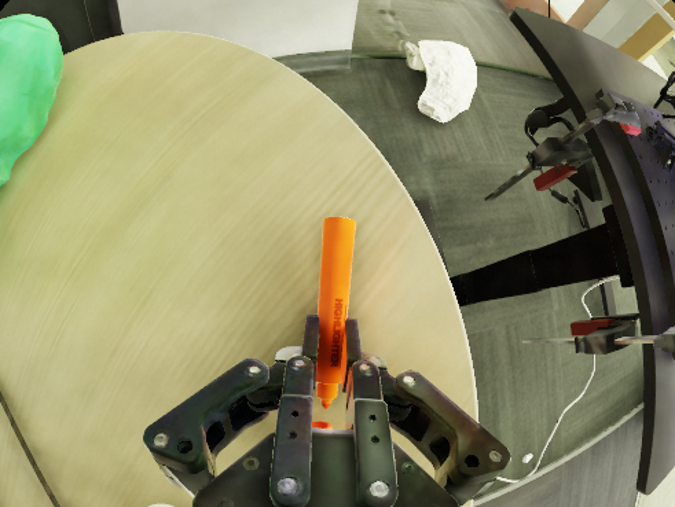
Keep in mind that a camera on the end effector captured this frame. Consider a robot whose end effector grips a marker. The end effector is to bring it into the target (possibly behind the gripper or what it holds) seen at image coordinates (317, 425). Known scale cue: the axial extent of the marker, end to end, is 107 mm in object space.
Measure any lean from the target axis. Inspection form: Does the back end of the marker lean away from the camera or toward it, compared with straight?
The back end leans 4.9° toward the camera.

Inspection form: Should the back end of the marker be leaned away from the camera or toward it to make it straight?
The back end should be leaned 4.9° away from the camera.

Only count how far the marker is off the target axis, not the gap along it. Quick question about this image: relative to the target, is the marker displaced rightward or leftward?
It's displaced rightward.

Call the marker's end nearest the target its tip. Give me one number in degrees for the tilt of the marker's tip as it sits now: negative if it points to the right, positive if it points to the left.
+4.8°
